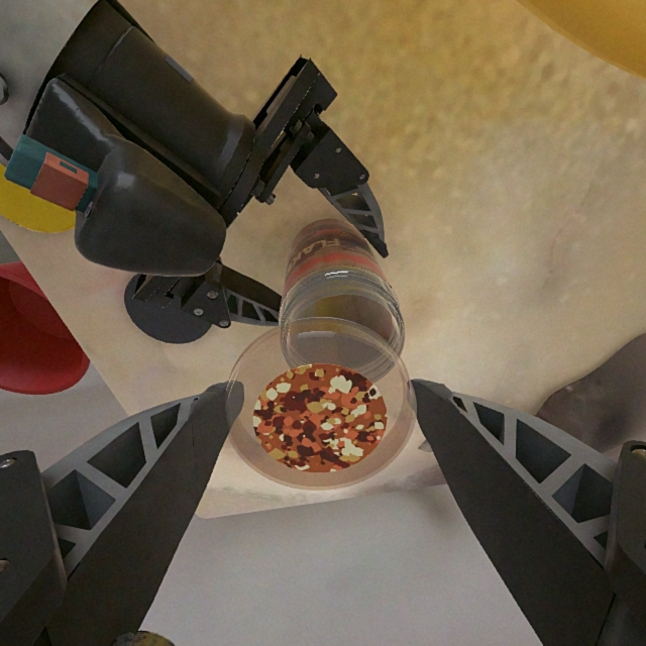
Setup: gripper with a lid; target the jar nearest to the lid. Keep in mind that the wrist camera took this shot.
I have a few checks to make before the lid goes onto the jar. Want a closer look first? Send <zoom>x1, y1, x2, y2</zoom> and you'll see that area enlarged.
<zoom>190, 170, 550, 530</zoom>
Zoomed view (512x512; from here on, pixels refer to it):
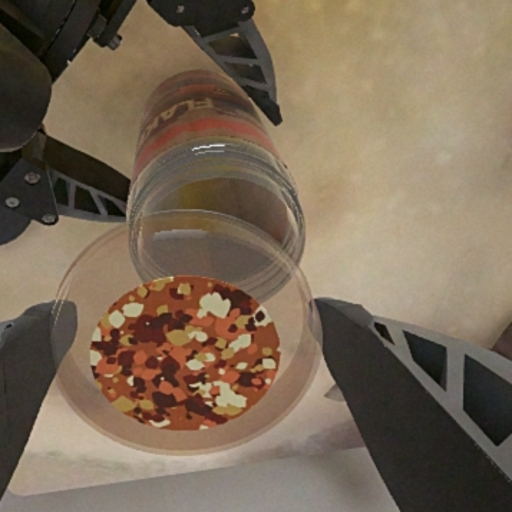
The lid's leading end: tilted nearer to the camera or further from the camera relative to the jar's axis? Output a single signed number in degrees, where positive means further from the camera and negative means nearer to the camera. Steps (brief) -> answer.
Leading end at [184, 327]
10 mm back along its center line: [185, 353]
If it were straight, that would be at [185, 357]
The difference has a component of 4.2 px nearer to the camera
At about 3.02 px/mm, that's 4.2 / 3.02 = 1.4 mm
Its back end leans asin(1.4 / 10) = 8° that way, so its leading end points further from the camera
Answer: 8
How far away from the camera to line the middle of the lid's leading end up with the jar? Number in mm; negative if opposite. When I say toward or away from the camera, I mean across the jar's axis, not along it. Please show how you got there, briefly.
Leading end at [184, 327], jar at [218, 251]
Gap along the axis ≈ 38.1 mm
Pushed straight on, it lands at [181, 245]
Its miss has a component of 10.2 px nearer to the camera
Scale that way ≈ 2.51 px/mm
Offset = 10.2 / 2.51 = 4.1 mm
Answer: 4.1
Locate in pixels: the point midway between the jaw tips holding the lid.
[185, 337]
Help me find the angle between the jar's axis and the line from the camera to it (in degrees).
35
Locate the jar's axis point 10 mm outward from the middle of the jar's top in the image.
[221, 269]
